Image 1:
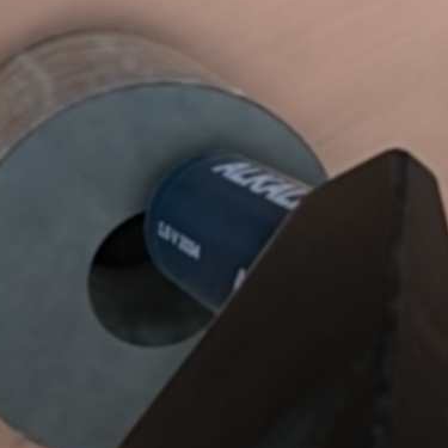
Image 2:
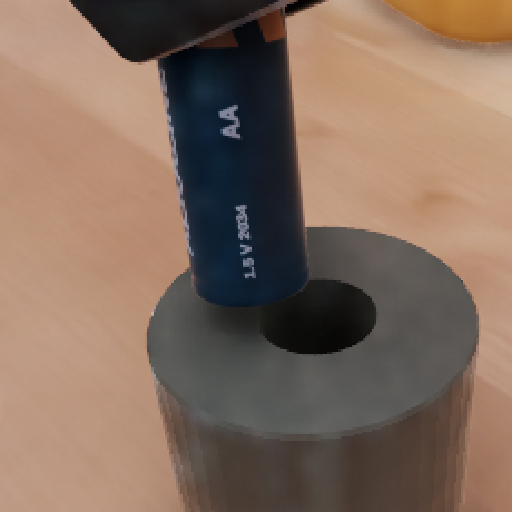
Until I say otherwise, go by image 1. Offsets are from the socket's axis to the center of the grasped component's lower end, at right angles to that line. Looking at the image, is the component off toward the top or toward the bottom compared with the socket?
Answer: It's off toward the top of the image.
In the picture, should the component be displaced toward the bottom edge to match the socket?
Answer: Yes
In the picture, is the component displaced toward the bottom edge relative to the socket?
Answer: No
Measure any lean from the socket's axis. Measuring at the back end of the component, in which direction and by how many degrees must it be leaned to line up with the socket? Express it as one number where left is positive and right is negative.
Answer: +12°
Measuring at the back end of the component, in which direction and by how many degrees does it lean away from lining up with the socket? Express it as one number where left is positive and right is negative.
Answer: -12°
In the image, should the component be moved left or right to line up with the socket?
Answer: Left
